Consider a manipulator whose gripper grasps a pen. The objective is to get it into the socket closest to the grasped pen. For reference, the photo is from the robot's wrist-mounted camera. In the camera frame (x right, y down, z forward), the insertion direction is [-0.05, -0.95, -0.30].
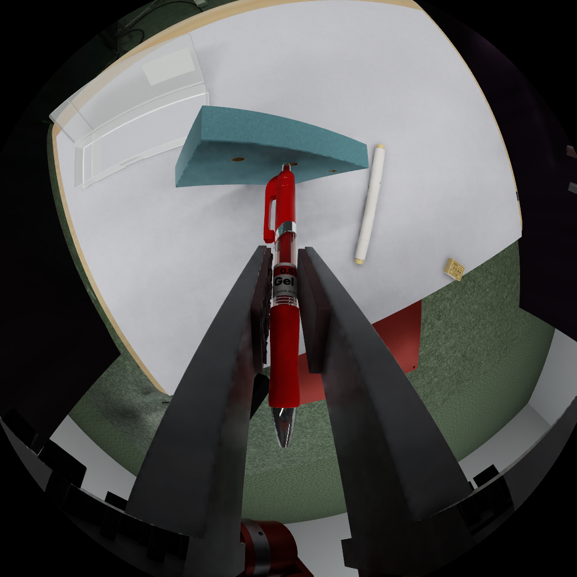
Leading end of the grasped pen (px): (286,165)
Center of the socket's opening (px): (292,164)
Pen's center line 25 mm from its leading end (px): (286,189)
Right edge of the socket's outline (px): (297,164)
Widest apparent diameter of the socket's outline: 10 px
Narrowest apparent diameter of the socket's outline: 3 px
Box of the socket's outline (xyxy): [287, 163, 297, 165]
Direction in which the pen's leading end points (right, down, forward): [0.00, -0.92, 0.40]
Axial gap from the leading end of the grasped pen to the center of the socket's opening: 0.002 m
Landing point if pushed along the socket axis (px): (286,163)
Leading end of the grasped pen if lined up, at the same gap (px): (292,166)

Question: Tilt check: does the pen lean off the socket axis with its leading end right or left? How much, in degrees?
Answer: Right, 1°

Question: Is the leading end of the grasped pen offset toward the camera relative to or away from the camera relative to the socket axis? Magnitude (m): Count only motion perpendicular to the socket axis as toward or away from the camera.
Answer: Hard to tell from this view: probably between 0.005 m toward and 0.006 m away. A closer look or another angle would help.

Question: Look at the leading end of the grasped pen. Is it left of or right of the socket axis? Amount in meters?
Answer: Left, 0.004 m

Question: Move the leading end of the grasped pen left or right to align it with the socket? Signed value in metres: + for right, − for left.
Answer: 0.004

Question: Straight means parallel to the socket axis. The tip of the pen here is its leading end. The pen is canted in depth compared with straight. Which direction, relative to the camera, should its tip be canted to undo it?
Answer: Toward the camera

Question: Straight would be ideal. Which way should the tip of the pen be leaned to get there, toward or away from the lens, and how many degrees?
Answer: Toward the lens, 41°
